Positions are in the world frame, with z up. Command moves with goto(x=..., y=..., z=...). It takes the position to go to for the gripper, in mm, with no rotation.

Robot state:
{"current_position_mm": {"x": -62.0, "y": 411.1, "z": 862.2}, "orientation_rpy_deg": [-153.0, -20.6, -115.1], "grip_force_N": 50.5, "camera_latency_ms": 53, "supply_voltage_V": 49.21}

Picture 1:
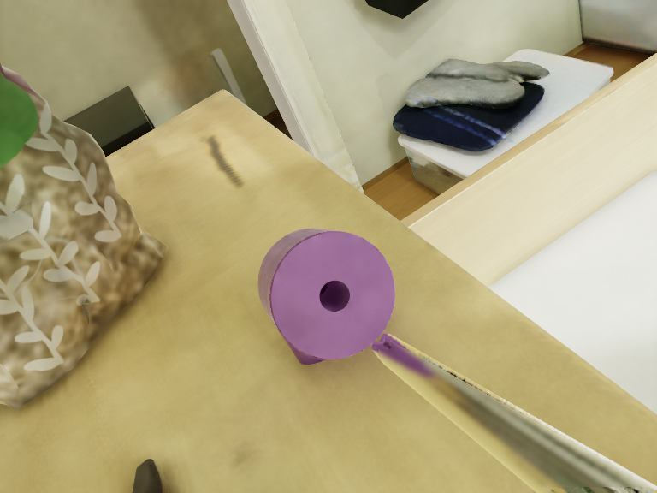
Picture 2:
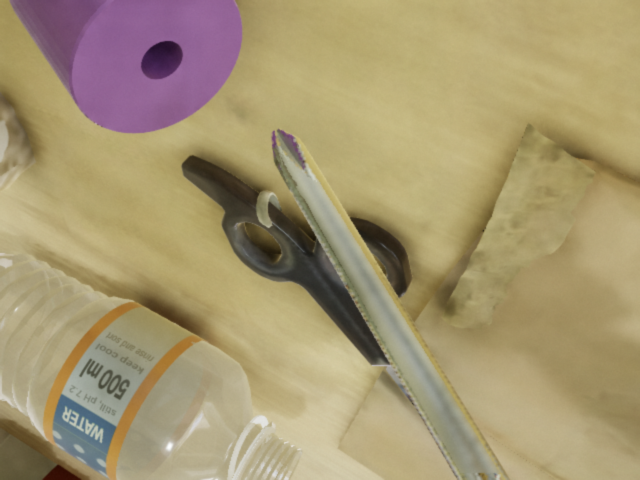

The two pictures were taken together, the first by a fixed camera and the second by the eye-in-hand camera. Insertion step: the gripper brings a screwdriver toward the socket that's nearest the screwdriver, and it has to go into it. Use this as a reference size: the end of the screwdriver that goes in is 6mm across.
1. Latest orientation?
[-153.0, -20.6, -115.1]
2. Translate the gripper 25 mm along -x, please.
goto(x=-87.0, y=411.1, z=862.2)
